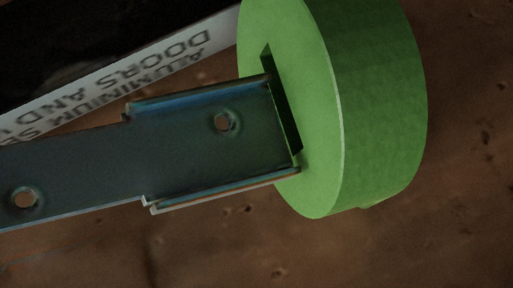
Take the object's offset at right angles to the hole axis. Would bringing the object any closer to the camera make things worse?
Yes
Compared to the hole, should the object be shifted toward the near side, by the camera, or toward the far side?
Toward the far side, 3.0 mm.
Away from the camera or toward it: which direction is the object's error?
Toward the camera.
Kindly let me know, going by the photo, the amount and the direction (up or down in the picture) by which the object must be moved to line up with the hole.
Up, 9.0 mm
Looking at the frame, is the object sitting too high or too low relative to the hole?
Too low
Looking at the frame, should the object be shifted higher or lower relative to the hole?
Higher
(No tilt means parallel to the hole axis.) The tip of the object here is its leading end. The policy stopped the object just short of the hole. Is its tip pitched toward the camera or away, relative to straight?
Its tip is pitched away from the camera.
